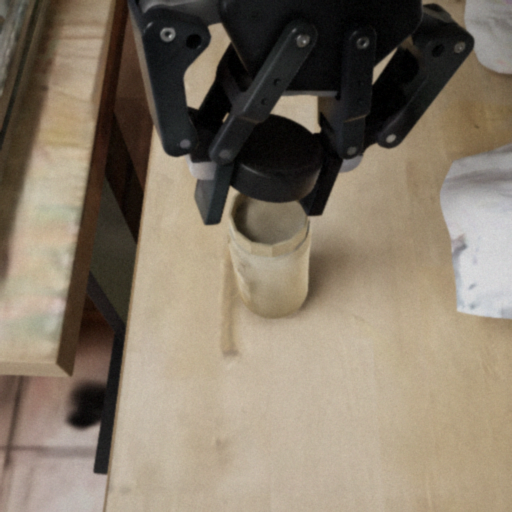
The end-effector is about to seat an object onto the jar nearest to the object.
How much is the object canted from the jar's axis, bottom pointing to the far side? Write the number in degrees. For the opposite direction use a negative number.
-18

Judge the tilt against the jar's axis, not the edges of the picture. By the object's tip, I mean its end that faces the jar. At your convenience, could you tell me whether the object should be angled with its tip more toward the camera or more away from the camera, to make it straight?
Away

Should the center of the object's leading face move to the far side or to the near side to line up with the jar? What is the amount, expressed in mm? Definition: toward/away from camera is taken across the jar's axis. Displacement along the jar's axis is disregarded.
0.4 mm to the near side
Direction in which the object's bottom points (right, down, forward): [-0.21, 0.69, 0.70]
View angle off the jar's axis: 31 deg
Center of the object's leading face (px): (266,168)
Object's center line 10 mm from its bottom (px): (270,151)

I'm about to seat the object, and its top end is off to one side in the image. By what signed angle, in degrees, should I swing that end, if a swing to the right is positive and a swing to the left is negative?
-14°

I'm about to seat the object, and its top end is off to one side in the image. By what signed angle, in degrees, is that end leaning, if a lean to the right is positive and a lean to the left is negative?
14°
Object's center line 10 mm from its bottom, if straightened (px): (265,156)
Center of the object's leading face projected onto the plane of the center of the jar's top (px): (267,211)
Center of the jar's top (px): (268,211)
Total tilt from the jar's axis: 23 deg
